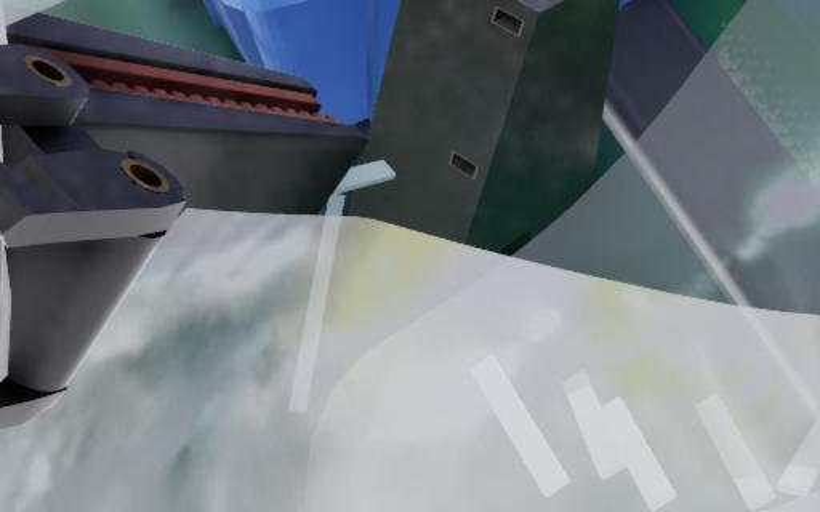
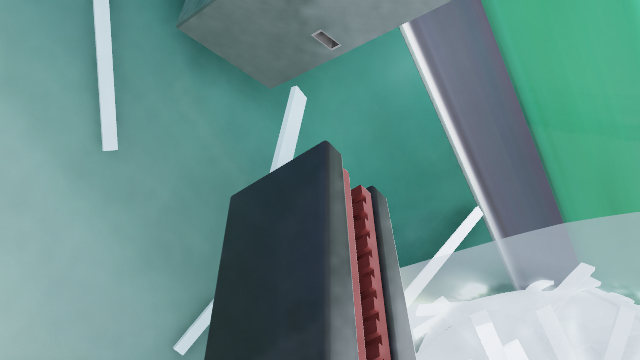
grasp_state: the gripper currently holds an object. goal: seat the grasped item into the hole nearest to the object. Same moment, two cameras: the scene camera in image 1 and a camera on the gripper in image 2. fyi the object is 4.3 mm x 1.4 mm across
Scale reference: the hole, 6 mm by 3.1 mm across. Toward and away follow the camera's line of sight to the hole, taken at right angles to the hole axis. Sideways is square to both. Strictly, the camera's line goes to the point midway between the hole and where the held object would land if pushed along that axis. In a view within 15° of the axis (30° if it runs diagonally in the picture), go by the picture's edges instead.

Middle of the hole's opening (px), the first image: [463, 165]
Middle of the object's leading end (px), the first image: [388, 169]
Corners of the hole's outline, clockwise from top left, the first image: [454, 152], [476, 166], [472, 177], [450, 164]
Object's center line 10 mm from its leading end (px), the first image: [357, 177]
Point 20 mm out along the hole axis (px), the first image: [409, 198]
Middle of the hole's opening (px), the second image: [326, 40]
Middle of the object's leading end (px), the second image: [299, 92]
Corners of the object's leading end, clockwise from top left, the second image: [291, 87], [296, 85], [306, 98], [301, 99]
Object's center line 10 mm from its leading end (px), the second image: [291, 126]
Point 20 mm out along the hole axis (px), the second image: [308, 108]
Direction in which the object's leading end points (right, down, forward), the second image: [0.16, -0.79, 0.59]
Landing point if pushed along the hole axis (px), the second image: [319, 19]
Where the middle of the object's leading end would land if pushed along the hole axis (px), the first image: [445, 136]

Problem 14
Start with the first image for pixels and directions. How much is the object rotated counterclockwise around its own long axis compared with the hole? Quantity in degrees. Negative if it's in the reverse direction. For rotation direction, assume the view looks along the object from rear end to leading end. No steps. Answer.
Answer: -15

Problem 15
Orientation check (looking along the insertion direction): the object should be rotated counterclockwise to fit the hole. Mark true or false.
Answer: True

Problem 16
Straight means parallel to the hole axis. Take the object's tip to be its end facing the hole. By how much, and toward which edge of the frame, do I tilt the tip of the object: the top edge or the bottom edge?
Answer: 10° toward the top edge

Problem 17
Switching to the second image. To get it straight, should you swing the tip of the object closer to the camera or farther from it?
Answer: closer

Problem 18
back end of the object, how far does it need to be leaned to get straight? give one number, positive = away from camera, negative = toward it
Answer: +11°
